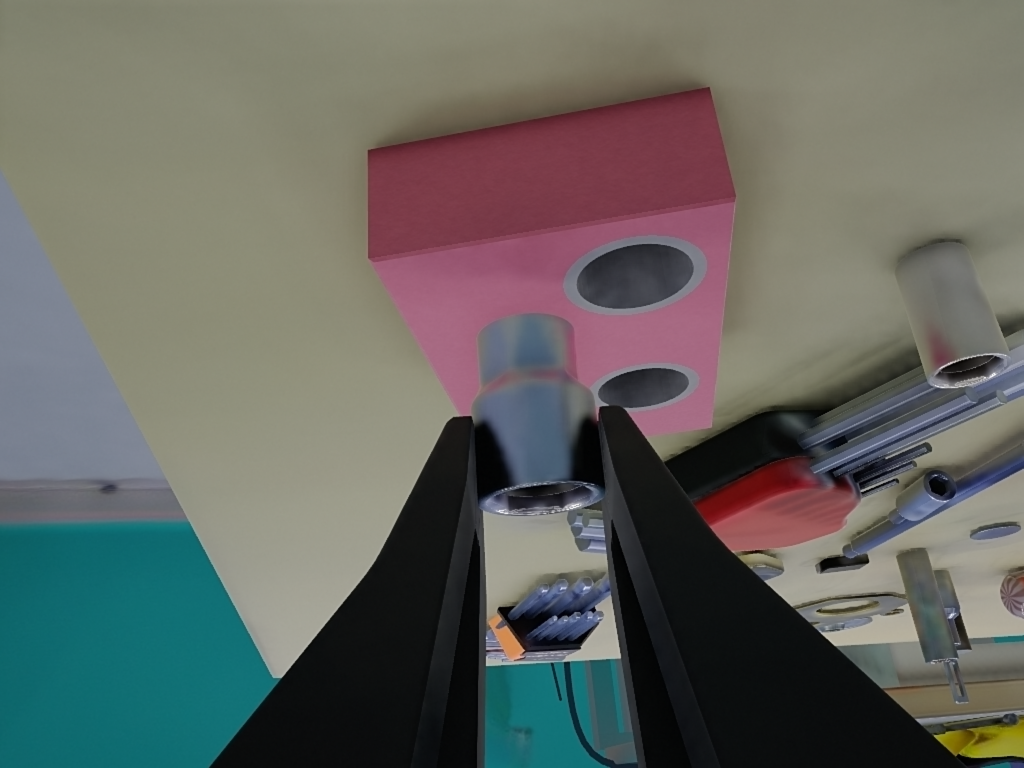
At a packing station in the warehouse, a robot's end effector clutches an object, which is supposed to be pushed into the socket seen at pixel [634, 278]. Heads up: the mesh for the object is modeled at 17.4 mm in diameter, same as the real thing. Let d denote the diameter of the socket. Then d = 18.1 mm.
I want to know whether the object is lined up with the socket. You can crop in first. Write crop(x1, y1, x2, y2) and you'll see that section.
crop(210, 120, 780, 690)
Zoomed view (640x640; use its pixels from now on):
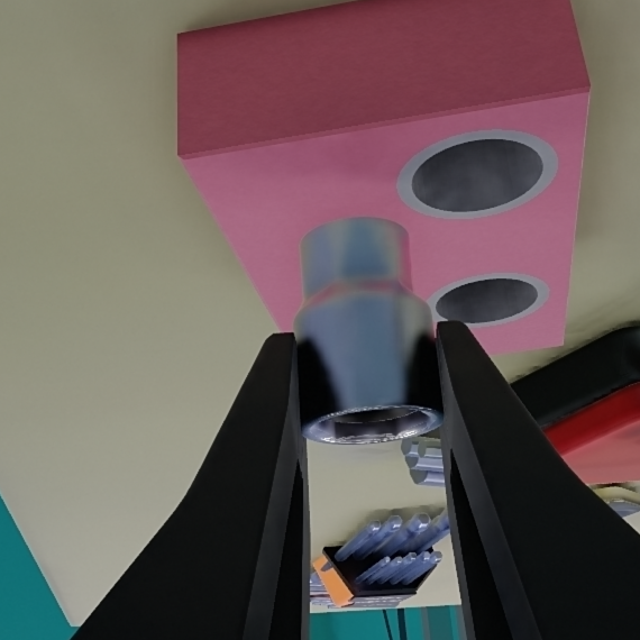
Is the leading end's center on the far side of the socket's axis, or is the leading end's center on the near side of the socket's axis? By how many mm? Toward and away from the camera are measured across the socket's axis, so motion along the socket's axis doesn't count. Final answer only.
6 mm to the near side
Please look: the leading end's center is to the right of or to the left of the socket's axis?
Left
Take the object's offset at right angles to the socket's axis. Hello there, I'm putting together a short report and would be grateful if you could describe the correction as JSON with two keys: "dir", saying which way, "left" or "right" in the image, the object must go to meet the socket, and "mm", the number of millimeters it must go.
{"dir": "right", "mm": 17}
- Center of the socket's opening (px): (476, 177)
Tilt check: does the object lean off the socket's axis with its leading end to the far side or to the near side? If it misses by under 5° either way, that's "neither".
neither
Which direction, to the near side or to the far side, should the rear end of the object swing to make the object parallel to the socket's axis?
Near side
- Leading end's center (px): (354, 241)
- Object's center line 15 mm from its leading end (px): (365, 350)
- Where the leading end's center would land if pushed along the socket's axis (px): (347, 173)
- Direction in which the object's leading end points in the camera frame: [-0.09, -0.92, 0.38]
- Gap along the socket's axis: 10 mm
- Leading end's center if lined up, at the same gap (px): (488, 243)
